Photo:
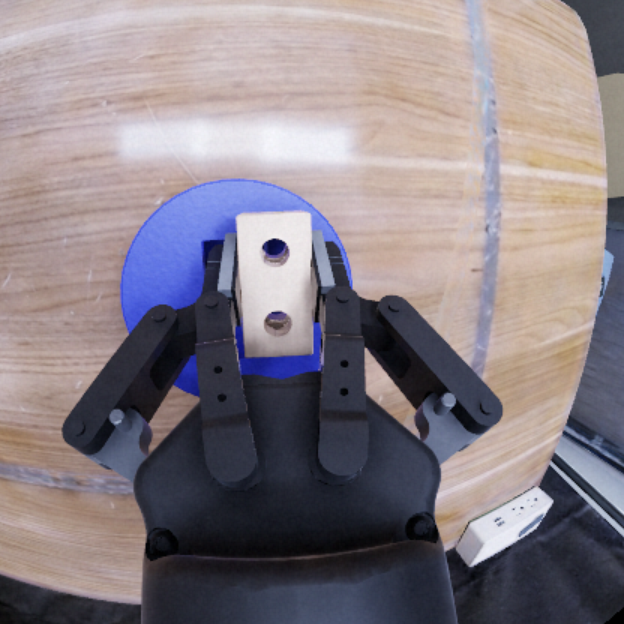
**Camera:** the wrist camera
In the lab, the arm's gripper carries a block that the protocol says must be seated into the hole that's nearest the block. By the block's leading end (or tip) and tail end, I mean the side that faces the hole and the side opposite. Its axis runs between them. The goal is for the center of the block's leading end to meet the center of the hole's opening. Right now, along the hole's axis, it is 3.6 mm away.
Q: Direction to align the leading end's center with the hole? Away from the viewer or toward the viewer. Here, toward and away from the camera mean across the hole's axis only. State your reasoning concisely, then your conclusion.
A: Leading end at (274, 273), hole at (238, 301)
Gap along the axis ≈ 3.6 mm
Pushed straight in, it lands at (273, 272)
Its miss has a component of 14.4 px toward the viewer
Scale that way ≈ 1.93 px/mm
Offset = 14.4 / 1.93 = 7.5 mm
Answer: away

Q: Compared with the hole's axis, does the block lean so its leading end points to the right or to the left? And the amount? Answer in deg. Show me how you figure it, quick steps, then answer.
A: Leading end at (274, 273)
30 mm back along its center line: (276, 289)
If it were straight, that would be at (285, 289)
The difference has a component of 8.8 px to the left
At about 2.47 px/mm, that's 8.8 / 2.47 = 3.6 mm
Its tail end leans asin(3.6 / 30) = 7° that way, so its leading end points to the right
Answer: right, 7°

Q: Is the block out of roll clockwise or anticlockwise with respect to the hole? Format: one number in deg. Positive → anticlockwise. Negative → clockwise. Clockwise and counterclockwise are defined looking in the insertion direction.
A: -1

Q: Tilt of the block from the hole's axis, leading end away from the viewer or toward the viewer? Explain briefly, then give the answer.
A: Leading end at (274, 273)
30 mm back along its center line: (276, 289)
If it were straight, that would be at (285, 289)
The difference has a component of 3.3 px toward the viewer
At about 2.35 px/mm, that's 3.3 / 2.35 = 1.4 mm
Its tail end leans asin(1.4 / 30) = 3° that way, so its leading end points away from the viewer
Answer: away

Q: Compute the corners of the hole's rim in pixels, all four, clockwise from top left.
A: (201, 240), (267, 236), (273, 355), (212, 360)

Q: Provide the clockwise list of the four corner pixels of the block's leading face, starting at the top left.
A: (241, 212), (302, 210), (305, 330), (248, 332)

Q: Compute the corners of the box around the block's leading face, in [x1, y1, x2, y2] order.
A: [241, 210, 305, 332]

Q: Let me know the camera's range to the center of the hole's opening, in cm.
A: 17.4 cm

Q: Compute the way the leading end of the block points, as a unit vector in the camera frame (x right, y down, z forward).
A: [-0.06, -0.11, 0.99]
